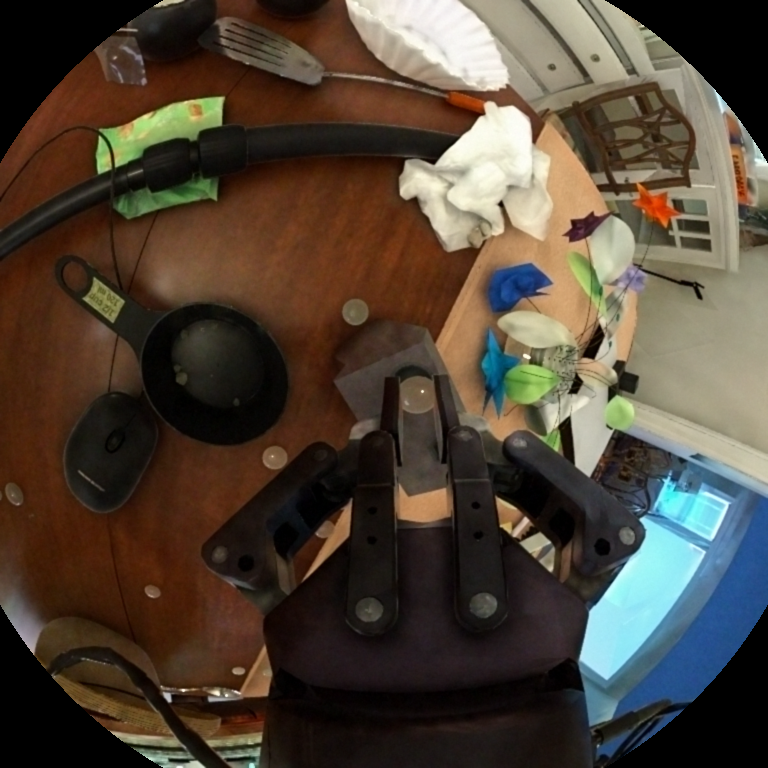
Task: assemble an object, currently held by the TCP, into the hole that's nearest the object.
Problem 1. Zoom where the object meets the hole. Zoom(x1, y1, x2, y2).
zoom(370, 340, 470, 440)
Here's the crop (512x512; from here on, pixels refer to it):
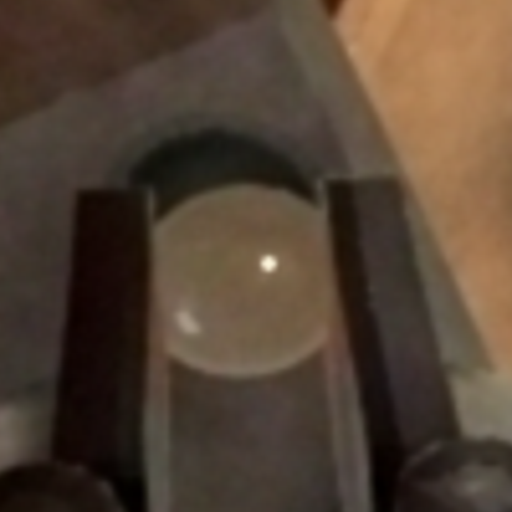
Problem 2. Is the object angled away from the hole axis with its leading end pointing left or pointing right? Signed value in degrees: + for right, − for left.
-10
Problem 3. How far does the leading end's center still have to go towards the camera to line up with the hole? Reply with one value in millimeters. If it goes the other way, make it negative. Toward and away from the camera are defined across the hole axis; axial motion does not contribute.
-7.3
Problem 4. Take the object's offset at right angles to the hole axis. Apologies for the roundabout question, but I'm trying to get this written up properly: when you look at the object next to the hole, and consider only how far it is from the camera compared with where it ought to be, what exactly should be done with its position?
Move it farther from the camera
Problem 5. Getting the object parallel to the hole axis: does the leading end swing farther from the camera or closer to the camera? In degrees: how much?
farther, 6°
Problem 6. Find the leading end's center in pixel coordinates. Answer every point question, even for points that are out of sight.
(241,257)
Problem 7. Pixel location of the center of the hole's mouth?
(215,221)
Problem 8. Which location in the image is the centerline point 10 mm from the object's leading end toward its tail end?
(244,323)
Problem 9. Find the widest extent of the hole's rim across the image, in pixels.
201 px
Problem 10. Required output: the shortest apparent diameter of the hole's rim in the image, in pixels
177 px
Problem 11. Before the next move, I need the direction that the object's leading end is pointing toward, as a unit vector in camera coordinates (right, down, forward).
[0.06, -0.57, 0.82]
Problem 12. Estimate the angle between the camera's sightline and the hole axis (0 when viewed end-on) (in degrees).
27°
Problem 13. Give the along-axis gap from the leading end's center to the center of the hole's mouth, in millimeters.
20.1 mm
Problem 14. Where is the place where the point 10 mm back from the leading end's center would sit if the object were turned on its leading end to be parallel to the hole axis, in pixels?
(229,309)
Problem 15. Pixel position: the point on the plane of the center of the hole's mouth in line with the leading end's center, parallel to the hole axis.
(262,169)
